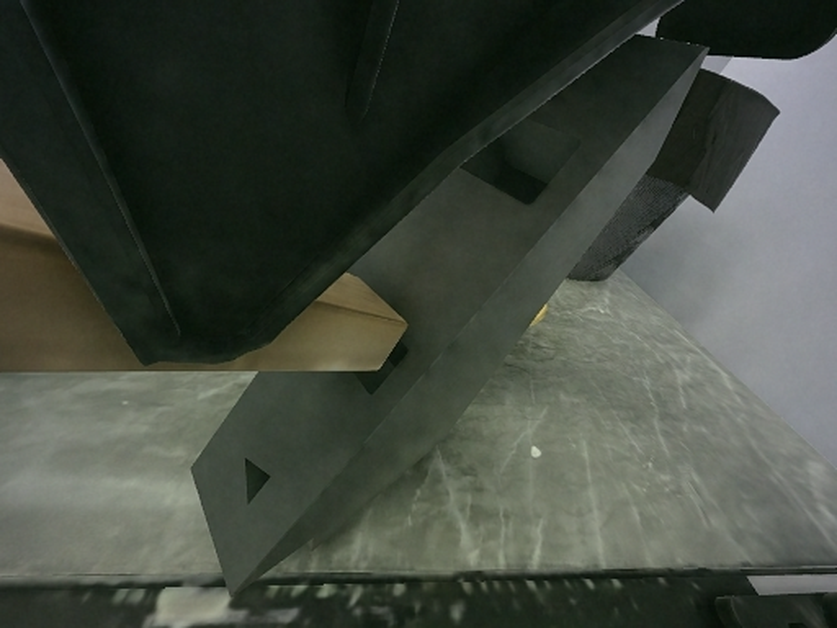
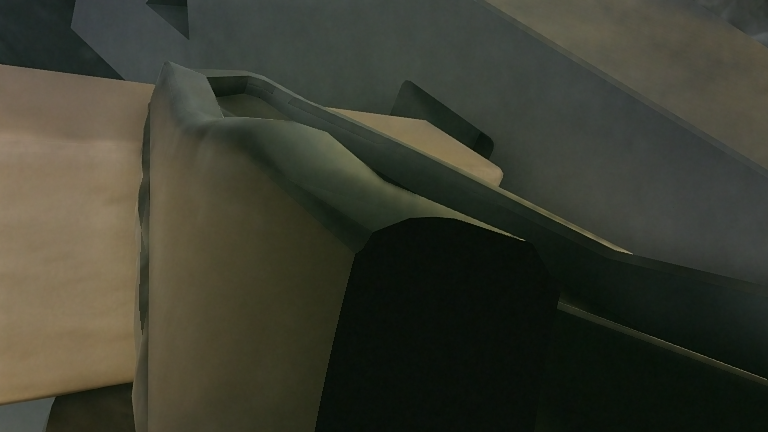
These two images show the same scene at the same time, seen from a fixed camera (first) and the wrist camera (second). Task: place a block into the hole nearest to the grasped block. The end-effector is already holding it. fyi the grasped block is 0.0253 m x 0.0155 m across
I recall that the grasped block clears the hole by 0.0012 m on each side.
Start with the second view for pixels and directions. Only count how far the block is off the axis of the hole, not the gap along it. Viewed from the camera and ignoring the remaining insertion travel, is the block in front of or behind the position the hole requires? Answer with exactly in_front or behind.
in_front
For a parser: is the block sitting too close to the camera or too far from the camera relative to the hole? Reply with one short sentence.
It is too close to the camera.
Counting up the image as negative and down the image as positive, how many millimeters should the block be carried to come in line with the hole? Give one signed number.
-5.0 mm
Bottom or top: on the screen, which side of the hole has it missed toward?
bottom
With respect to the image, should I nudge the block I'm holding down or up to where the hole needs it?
up
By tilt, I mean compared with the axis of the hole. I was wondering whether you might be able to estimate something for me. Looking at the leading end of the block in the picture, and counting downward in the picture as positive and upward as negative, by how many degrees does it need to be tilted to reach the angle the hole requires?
-7°
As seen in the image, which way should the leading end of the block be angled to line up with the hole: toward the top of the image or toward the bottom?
top
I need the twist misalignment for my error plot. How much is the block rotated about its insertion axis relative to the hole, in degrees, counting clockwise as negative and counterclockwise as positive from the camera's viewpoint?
4°
